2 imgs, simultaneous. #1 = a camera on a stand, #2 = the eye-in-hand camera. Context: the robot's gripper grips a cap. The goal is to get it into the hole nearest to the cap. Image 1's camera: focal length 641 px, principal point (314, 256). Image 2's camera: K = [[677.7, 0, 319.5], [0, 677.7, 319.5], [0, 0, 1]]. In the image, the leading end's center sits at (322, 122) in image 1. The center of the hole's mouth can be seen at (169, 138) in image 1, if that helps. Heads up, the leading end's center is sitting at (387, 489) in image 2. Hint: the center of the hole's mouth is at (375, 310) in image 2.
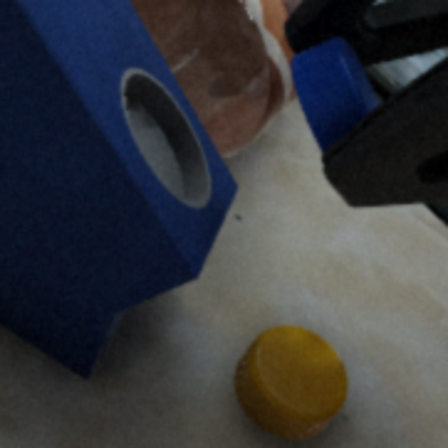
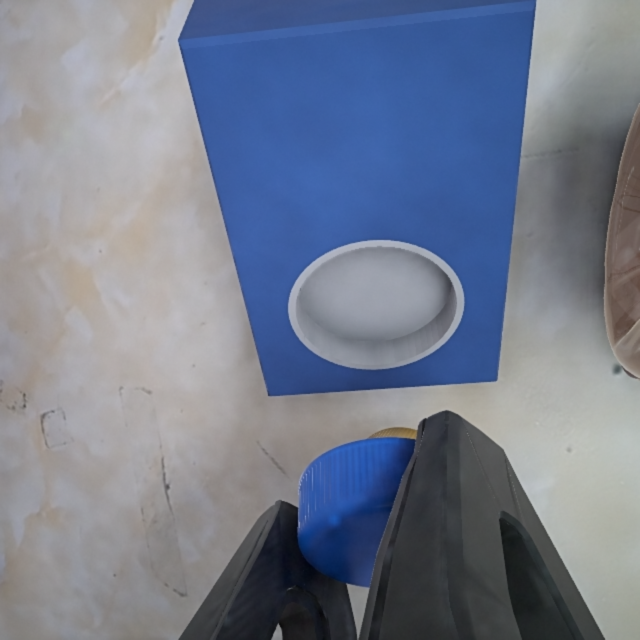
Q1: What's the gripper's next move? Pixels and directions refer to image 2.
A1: Move the cap 0.011 m towards the camera. Then push it straight in.
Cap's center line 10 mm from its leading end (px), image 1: (365, 102)
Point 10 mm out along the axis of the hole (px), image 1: (208, 119)
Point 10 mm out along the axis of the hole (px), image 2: (378, 348)
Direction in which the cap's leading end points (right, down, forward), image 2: [0.03, -0.70, 0.71]
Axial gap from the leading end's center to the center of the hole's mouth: 0.032 m
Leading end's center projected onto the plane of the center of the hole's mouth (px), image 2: (377, 351)
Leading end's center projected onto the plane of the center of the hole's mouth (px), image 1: (195, 182)
